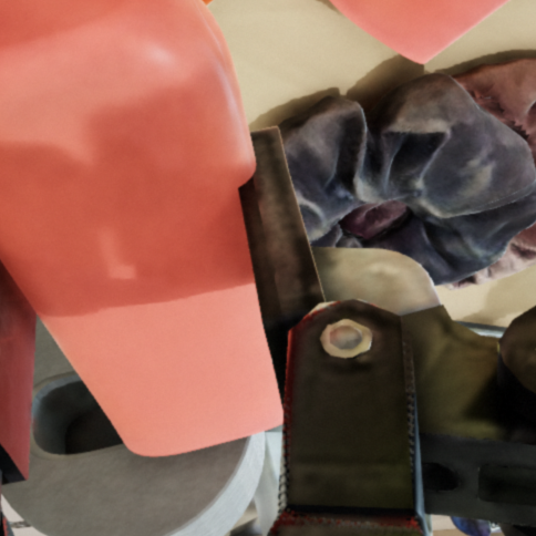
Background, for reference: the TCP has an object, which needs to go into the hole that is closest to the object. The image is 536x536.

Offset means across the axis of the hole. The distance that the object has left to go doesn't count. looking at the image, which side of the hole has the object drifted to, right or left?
right
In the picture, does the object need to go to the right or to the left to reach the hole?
It needs to go to the left.
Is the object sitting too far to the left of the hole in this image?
No
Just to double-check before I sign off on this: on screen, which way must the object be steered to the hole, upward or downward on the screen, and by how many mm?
Upward, 7.1 mm
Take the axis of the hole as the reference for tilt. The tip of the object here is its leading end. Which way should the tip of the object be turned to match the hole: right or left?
Left
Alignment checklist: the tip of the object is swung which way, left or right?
right
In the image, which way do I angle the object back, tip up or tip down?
Tip up
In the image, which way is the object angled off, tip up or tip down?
Tip down
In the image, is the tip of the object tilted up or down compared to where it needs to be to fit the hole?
down
